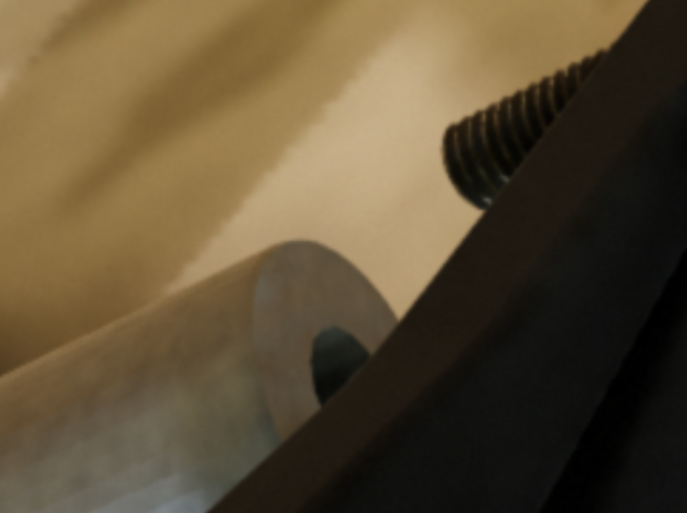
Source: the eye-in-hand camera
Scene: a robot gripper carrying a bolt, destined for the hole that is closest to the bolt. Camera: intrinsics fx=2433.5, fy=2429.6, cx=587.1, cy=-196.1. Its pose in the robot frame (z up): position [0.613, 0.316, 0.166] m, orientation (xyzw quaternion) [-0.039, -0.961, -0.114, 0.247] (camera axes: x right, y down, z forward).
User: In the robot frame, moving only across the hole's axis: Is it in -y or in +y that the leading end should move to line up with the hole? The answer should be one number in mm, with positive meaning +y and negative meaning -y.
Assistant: 8.0

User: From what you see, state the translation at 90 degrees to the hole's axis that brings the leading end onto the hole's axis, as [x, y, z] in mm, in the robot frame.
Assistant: [-1.7, 8.0, 4.9]

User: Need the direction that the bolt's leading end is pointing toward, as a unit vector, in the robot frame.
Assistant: [0.61, 0.50, -0.61]

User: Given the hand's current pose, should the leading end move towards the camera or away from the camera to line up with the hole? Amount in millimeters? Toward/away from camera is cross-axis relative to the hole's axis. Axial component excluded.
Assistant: 0.1 mm towards

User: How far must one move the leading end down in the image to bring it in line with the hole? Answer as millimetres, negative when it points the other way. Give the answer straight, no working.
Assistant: 9.5

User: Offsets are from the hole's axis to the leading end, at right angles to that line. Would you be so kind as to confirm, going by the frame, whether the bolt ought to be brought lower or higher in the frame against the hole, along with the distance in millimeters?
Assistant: Lower, 9.5 mm

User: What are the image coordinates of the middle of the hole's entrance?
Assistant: (354, 395)

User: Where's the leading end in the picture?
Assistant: (466, 169)

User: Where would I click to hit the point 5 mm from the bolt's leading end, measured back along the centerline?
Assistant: (532, 137)

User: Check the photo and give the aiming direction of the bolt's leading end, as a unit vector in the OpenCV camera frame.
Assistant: [-0.82, 0.45, 0.35]

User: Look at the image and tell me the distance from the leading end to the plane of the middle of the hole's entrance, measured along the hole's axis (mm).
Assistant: 13.1

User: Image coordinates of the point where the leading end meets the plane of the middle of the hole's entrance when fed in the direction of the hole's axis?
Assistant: (292, 253)

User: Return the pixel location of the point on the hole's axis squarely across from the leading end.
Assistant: (530, 314)

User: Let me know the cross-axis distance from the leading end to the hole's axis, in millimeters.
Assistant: 9.5
